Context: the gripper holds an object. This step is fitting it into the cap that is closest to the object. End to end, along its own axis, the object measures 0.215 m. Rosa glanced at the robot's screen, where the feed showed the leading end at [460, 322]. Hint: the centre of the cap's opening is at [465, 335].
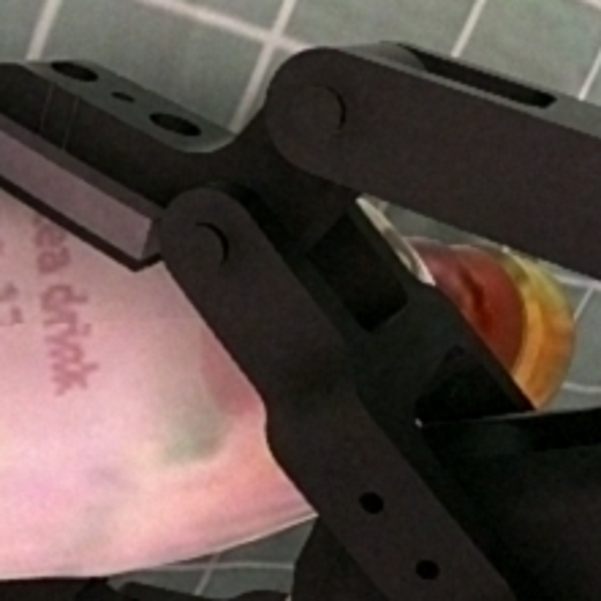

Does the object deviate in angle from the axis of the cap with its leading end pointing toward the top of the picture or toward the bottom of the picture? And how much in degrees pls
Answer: 12 degrees up
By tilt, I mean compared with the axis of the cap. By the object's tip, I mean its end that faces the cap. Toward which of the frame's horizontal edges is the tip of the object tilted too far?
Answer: Toward the top edge
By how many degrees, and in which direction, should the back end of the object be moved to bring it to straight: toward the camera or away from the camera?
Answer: 5°, away from the camera
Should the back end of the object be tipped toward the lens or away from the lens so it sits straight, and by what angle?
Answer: Away from the lens, 5°
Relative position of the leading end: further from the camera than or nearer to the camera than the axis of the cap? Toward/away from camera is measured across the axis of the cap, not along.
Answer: nearer
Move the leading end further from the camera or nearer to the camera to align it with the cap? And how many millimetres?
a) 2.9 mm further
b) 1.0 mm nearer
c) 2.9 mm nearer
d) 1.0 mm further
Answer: a
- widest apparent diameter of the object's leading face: 154 px
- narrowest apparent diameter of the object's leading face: 122 px
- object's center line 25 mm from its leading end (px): [381, 332]
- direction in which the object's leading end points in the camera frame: [0.71, 0.10, 0.69]
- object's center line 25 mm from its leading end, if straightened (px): [379, 304]
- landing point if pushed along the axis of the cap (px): [476, 326]
